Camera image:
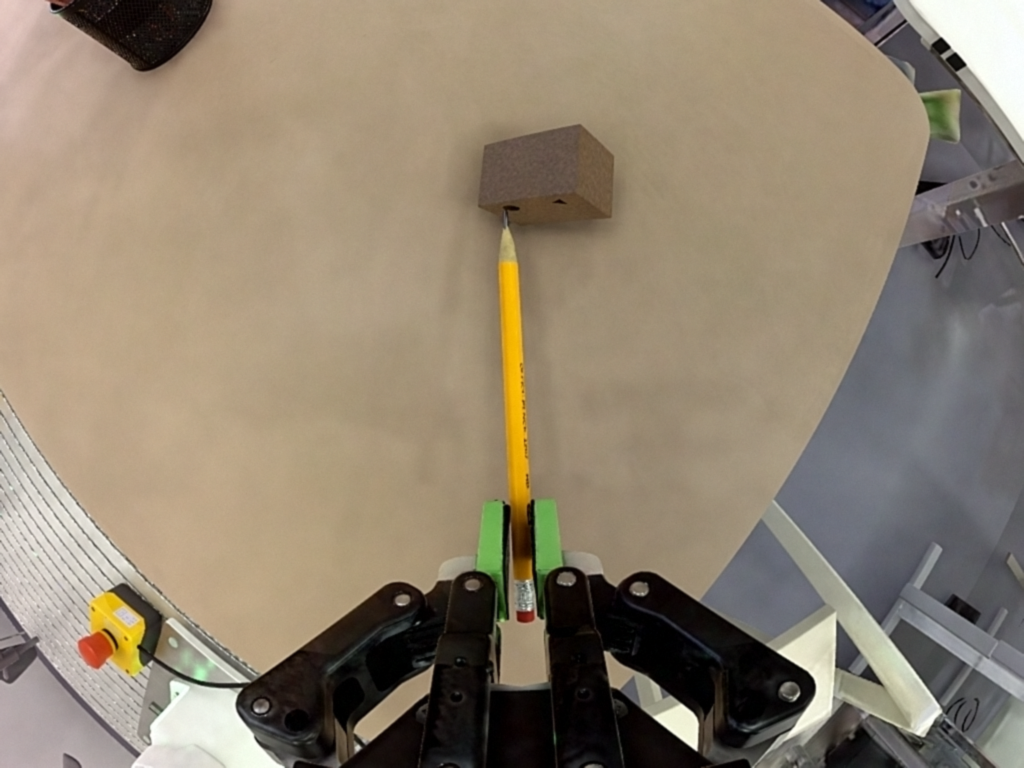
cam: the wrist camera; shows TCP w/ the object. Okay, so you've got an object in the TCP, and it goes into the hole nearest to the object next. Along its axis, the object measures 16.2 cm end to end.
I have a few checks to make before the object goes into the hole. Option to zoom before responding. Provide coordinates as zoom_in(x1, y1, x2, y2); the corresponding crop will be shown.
zoom_in(450, 180, 550, 280)
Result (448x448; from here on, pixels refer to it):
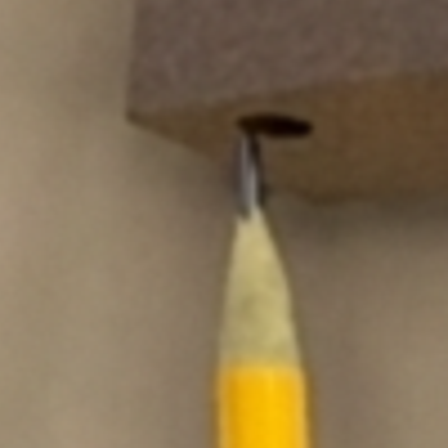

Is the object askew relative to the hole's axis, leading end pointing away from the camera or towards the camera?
away

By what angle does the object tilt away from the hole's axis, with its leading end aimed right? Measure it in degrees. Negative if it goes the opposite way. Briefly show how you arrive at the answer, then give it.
Leading end at (247, 132)
20 mm back along its center line: (257, 320)
If it were straight, that would be at (229, 337)
The difference has a component of 26.7 px right
At about 11.06 px/mm, that's 26.7 / 11.06 = 2.4 mm
Its rear end leans asin(2.4 / 20) = 7° that way, so its leading end points left
So: -7
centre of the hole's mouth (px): (274, 126)
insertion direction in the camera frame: [0.08, -0.99, -0.07]
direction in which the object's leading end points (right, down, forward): [-0.05, -0.98, 0.18]

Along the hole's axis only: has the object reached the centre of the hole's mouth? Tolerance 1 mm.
yes
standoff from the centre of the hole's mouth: 0.9 mm
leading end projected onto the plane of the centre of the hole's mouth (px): (248, 123)
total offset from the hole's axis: 2.4 mm
